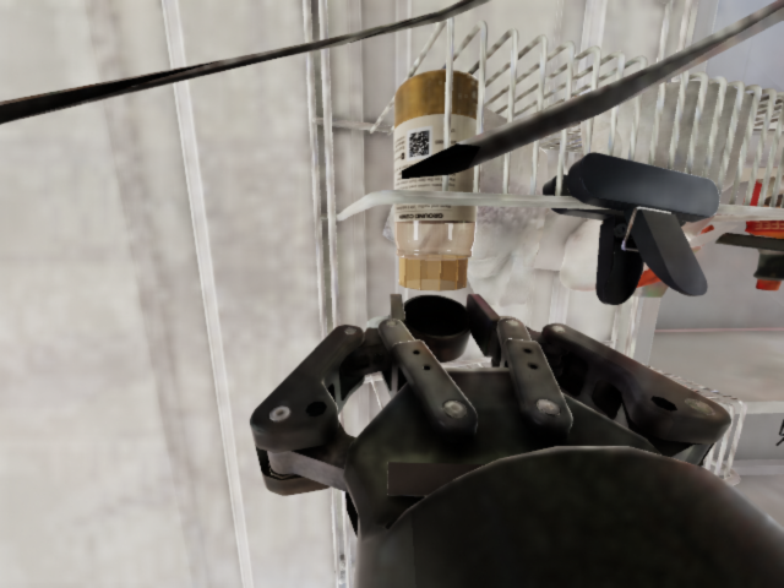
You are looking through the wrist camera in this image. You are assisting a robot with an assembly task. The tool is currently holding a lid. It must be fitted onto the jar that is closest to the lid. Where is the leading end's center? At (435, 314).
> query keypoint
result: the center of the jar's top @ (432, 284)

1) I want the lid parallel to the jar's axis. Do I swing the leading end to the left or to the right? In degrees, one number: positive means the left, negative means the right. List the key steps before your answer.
Leading end at (435, 314)
10 mm back along its center line: (433, 327)
If it were straight, that would be at (435, 329)
The difference has a component of 1.3 px to the left
At about 1.64 px/mm, that's 1.3 / 1.64 = 0.8 mm
Its back end leans asin(0.8 / 10) = 5° that way, so its leading end points to the right
Answer: +5

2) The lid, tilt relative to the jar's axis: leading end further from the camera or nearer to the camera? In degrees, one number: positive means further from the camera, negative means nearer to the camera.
-20

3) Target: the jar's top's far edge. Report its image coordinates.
(432, 279)

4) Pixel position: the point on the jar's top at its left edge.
(399, 283)

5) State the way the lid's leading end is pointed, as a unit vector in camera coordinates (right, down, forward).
[0.03, -0.84, -0.53]

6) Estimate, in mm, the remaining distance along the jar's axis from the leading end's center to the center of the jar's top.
18.7 mm

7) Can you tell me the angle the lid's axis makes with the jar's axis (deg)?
20 deg
